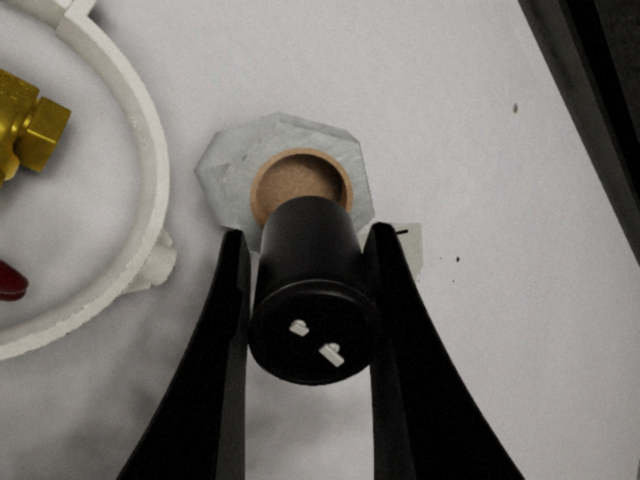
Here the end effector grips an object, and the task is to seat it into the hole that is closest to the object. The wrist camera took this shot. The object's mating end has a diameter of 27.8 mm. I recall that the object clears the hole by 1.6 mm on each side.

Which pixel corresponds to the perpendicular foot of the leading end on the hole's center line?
x=306, y=218
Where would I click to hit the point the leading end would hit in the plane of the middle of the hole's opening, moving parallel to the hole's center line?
x=305, y=214
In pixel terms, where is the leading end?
x=309, y=235
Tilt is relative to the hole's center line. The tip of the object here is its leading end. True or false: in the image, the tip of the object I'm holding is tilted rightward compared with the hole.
True
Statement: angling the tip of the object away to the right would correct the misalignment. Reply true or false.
false
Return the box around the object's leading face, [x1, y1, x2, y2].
[263, 193, 354, 272]
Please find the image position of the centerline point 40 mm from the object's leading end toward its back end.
x=315, y=329
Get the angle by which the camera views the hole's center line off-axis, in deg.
18°
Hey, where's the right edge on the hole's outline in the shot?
x=346, y=190
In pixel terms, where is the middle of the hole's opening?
x=302, y=199
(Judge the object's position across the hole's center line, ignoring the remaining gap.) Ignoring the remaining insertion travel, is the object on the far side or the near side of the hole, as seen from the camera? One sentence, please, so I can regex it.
It is on the far side.
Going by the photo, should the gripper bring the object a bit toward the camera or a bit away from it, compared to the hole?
A bit toward the camera, 5.5 mm.
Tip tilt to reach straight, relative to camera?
7° away from the camera.
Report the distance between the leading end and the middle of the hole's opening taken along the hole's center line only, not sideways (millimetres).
18.5 mm
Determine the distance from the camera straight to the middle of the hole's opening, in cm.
13.8 cm
